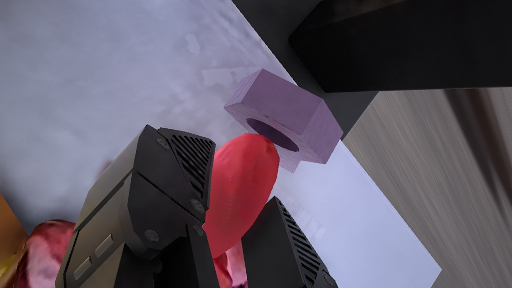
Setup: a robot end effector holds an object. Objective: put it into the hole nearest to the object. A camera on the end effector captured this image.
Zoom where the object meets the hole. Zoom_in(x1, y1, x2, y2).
zoom_in(130, 60, 350, 280)
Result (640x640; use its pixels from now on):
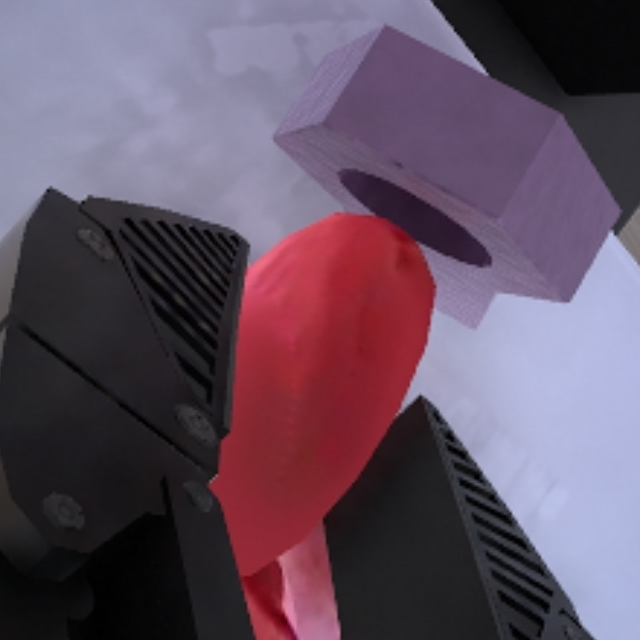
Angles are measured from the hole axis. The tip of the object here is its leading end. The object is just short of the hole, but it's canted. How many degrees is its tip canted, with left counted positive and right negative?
-6°
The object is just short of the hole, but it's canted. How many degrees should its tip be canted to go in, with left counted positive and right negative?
+6°
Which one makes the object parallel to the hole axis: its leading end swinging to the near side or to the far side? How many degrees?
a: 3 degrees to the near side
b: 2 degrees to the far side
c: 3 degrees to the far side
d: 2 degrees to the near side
a
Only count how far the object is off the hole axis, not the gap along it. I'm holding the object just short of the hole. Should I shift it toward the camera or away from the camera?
I should shift it away from the camera.
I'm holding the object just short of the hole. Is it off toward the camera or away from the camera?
It's off toward the camera.
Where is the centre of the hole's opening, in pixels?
(413, 219)
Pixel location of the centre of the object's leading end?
(399, 233)
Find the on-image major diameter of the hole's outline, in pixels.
178
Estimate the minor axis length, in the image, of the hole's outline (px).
39
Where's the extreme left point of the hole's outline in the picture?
(337, 172)
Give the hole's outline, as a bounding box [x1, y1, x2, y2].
[338, 168, 491, 267]
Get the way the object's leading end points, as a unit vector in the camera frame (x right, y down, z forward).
[0.59, -0.78, 0.22]
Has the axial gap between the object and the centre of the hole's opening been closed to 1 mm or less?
no
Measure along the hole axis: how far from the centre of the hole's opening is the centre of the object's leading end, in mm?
5.8 mm
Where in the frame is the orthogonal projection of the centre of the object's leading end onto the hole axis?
(398, 244)
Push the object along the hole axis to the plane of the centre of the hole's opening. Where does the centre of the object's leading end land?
(415, 206)
